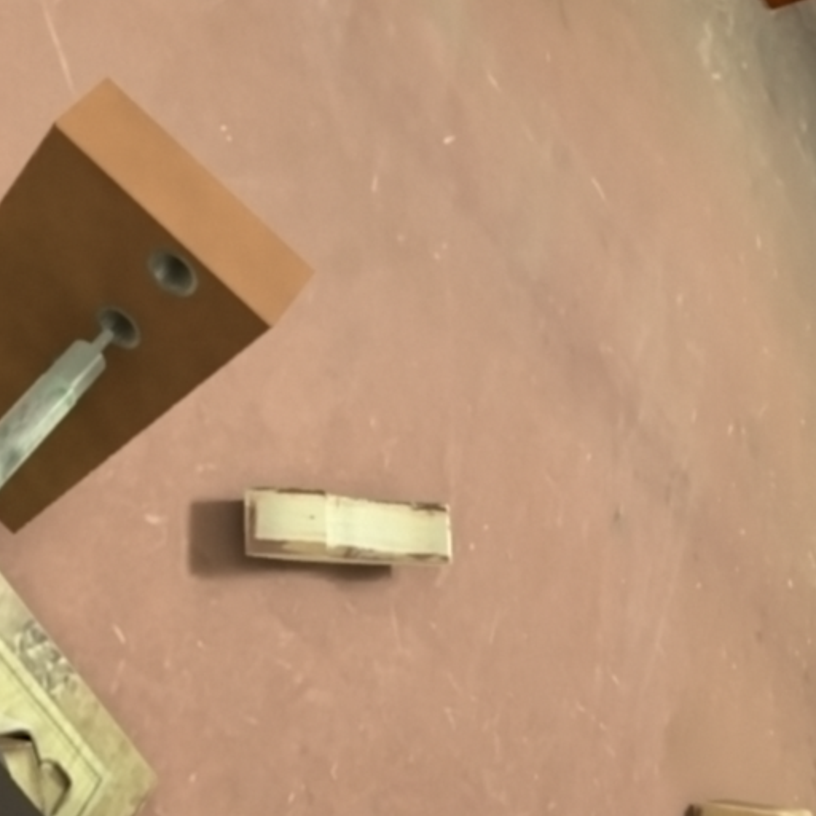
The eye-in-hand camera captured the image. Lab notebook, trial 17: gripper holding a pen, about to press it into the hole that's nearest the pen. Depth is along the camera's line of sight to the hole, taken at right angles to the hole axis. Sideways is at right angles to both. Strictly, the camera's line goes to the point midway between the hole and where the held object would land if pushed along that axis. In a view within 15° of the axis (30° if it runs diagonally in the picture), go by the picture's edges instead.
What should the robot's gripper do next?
It's lined up and straight, so push it straight in.
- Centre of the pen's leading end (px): [110, 331]
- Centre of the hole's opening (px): [117, 327]
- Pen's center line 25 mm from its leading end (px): [30, 420]
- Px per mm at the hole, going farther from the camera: 3.2
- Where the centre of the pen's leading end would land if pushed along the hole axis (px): [115, 327]
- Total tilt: 2.0 deg
